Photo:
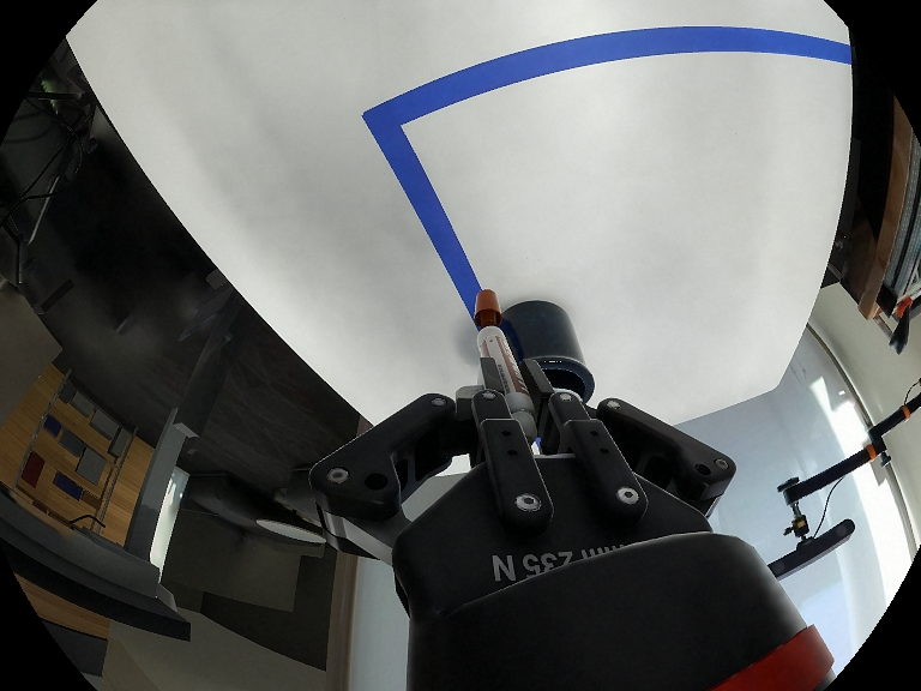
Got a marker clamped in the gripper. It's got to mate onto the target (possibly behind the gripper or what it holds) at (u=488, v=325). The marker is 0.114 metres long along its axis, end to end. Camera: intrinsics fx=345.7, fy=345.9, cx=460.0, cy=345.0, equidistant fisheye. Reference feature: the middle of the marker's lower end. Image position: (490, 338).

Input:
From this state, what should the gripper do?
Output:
Tilt the marker's rear end 6° left and 23° farther from the camera, pivoting on its leading end. Shift the marker 1 mm left and 7 mm closer to the camera. Then guide it straight on.
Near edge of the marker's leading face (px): (489, 325)
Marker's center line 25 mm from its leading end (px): (496, 355)
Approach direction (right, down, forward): [0.01, -0.73, 0.69]
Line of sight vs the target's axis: 43°
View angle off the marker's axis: 24°
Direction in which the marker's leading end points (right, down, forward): [-0.05, -0.40, 0.92]
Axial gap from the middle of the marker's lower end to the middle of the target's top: 6 mm
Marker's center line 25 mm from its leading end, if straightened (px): (492, 368)
